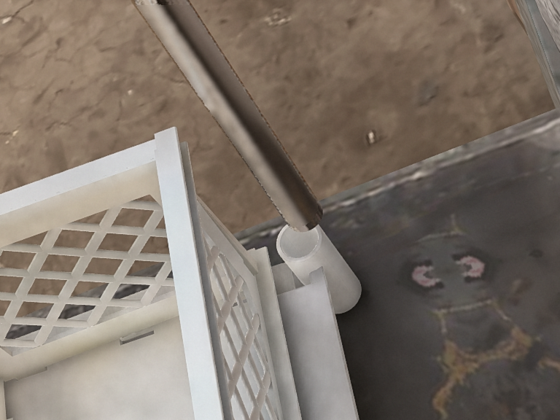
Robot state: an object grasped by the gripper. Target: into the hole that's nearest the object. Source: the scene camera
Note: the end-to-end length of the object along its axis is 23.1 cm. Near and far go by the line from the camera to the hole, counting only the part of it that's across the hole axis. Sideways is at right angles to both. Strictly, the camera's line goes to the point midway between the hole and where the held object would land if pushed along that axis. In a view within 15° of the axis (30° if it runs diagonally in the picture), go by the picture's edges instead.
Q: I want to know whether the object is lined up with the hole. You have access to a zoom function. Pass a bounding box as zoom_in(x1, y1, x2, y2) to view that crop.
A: zoom_in(240, 120, 410, 290)
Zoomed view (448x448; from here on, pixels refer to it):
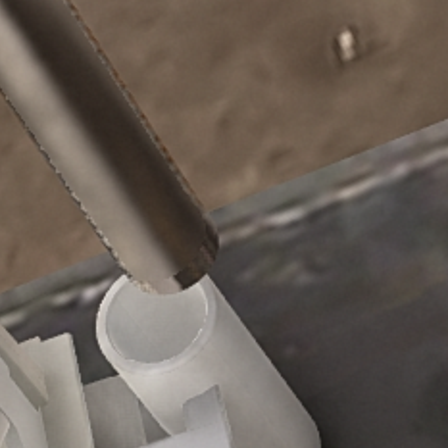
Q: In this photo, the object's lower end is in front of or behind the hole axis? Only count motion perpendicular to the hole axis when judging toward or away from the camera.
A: in front
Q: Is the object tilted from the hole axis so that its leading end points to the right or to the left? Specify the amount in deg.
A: left, 1°
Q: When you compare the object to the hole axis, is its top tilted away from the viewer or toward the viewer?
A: toward
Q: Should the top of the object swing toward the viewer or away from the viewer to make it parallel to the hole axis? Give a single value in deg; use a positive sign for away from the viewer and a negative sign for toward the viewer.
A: 2
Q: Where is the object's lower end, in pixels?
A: (169, 248)
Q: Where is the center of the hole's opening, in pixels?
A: (155, 315)
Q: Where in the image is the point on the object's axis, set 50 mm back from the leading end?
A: (62, 89)
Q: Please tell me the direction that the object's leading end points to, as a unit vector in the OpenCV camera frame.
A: [0.32, 0.45, 0.83]
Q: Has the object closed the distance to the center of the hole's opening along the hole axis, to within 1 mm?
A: no
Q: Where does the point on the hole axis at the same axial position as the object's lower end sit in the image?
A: (112, 258)
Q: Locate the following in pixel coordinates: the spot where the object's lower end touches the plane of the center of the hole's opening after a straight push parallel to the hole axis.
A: (211, 305)
